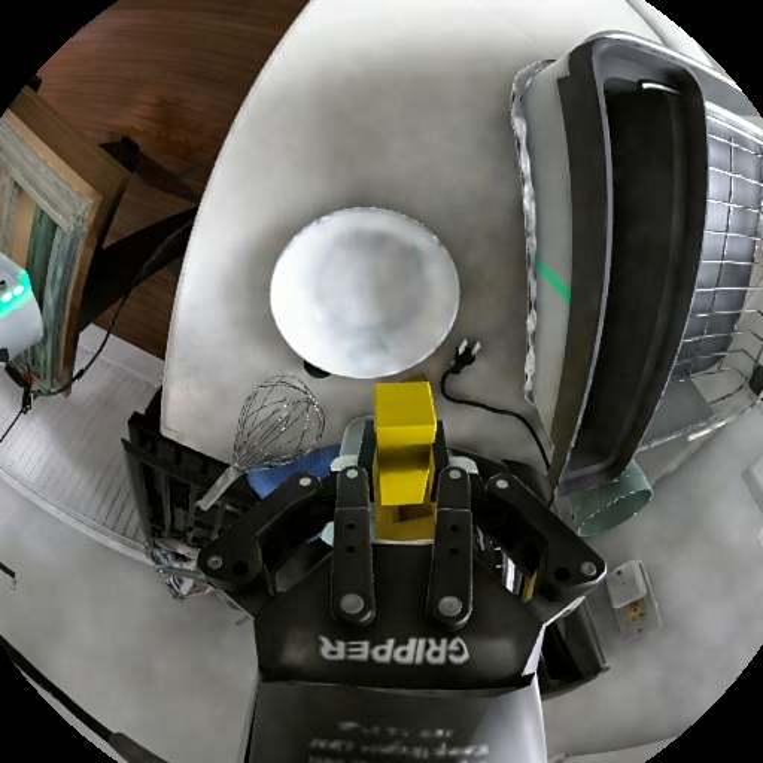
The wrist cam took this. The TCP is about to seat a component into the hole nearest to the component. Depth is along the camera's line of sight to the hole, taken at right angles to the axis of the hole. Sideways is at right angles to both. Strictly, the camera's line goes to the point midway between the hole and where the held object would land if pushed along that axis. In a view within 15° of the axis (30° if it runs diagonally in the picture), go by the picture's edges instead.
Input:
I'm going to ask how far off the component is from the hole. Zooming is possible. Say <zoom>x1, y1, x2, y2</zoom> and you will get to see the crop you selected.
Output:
<zoom>260, 310, 470, 520</zoom>
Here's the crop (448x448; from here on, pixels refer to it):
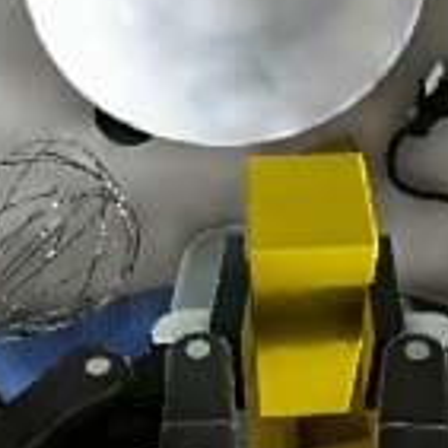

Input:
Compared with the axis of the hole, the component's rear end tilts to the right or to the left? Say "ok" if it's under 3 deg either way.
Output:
Right

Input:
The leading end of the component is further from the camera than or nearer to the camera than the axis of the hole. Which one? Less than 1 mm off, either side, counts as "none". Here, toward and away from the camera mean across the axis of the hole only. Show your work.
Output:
Leading end at (300, 375), hole at (323, 407)
Gap along the axis ≈ 18.8 mm
Pushed straight in, it lands at (322, 402)
Its miss has a component of 4.9 px further from the camera
Scale that way ≈ 2.47 px/mm
Offset = 4.9 / 2.47 = 2.0 mm
Final answer: Further

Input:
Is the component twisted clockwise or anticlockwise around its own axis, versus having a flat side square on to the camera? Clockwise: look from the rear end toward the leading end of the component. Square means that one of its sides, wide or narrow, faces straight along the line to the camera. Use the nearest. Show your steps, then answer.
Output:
Across its leading end, its midline runs from (257, 377) to (343, 372)
Square to the camera, that would run from (257, 373) to (344, 376)
So it's rolled about 6° anticlockwise
Final answer: Anticlockwise

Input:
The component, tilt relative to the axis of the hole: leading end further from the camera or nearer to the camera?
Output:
Further

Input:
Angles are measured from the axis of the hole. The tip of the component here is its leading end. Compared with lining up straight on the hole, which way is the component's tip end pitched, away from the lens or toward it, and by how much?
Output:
Away from the lens, 17°
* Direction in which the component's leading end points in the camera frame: [0.03, 0.71, 0.70]
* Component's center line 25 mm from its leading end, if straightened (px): (267, 332)
